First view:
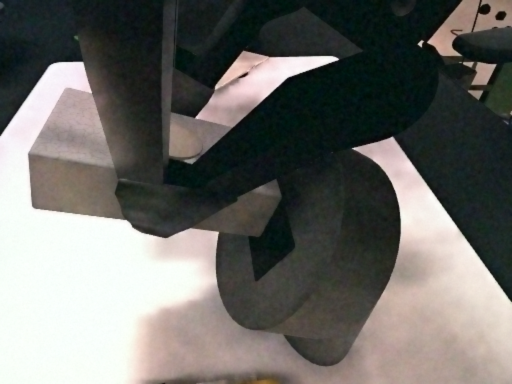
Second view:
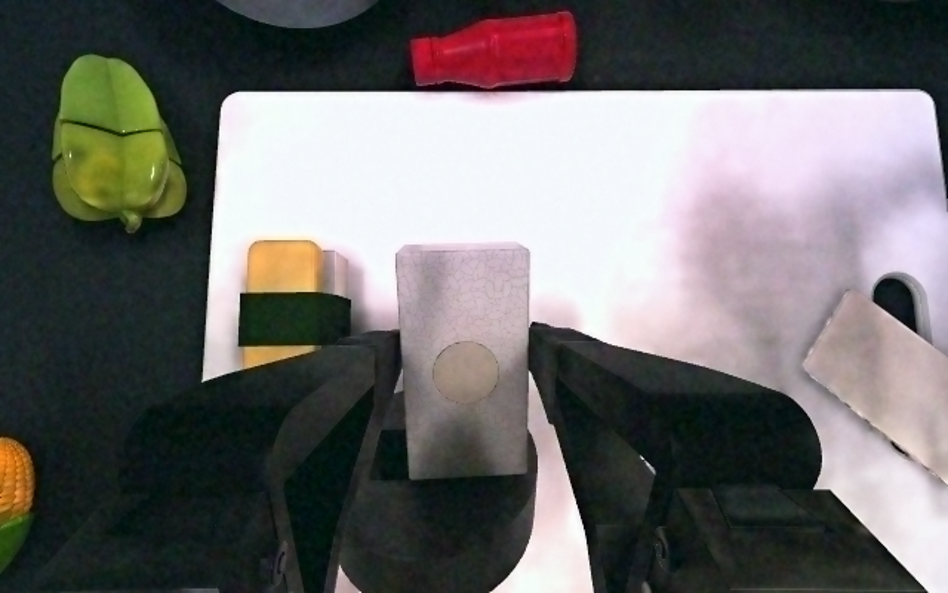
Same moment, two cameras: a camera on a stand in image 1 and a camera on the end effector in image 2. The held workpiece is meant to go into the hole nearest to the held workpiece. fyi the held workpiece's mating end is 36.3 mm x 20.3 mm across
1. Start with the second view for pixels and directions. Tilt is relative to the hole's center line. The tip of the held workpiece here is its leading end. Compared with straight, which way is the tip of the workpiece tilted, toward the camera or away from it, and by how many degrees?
Toward the camera, 13°
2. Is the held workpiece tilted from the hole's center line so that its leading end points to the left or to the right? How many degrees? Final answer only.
1° left
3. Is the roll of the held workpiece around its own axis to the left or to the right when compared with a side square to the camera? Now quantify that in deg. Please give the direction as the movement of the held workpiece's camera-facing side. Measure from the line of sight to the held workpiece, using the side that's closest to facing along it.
1° right
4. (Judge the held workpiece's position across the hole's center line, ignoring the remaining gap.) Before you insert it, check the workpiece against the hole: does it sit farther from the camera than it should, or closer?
Closer
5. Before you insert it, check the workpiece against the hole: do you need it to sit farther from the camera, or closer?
Farther
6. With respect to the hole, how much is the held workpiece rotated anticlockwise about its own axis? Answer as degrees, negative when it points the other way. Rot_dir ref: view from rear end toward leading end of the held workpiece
2
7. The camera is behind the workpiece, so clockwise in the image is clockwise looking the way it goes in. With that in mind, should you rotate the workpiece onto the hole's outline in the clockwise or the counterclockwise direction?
Rotate it in the clockwise direction.
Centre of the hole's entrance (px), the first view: (265, 220)
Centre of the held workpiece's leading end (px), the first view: (262, 183)
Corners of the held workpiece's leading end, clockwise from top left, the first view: (264, 133), (283, 197), (260, 238), (246, 172)
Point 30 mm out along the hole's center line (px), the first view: (188, 194)
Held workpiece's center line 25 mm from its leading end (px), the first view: (196, 170)
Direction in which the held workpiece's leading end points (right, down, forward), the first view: [0.92, 0.16, 0.35]
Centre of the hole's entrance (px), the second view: (430, 452)
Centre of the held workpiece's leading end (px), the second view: (467, 458)
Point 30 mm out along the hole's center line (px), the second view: (424, 381)
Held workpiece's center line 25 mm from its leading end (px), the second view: (465, 388)
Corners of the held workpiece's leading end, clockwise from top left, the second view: (414, 443), (517, 438), (527, 475), (408, 481)
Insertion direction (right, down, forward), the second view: [0.01, 0.90, 0.45]
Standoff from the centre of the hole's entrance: 0.29 cm
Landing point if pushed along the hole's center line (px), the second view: (467, 464)
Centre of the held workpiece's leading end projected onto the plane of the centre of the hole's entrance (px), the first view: (268, 185)
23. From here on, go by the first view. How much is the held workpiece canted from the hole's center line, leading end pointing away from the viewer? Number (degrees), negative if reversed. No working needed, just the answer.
-8
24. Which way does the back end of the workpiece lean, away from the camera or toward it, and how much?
Away from the camera, 8 degrees.
